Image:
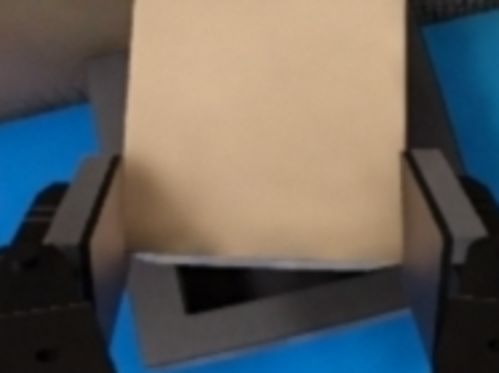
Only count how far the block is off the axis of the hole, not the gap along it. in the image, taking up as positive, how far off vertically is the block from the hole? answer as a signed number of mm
+3.6 mm
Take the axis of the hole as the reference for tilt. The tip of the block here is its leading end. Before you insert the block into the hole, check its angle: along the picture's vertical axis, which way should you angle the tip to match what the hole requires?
Down
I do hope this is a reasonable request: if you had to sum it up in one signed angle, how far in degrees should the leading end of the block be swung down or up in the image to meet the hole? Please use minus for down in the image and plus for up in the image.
-7°
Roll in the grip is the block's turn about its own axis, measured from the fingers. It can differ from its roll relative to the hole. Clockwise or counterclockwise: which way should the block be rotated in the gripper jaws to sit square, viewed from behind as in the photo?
Counterclockwise
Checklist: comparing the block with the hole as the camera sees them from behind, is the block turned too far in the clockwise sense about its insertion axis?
Yes
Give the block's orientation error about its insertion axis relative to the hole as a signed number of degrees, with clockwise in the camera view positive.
15°
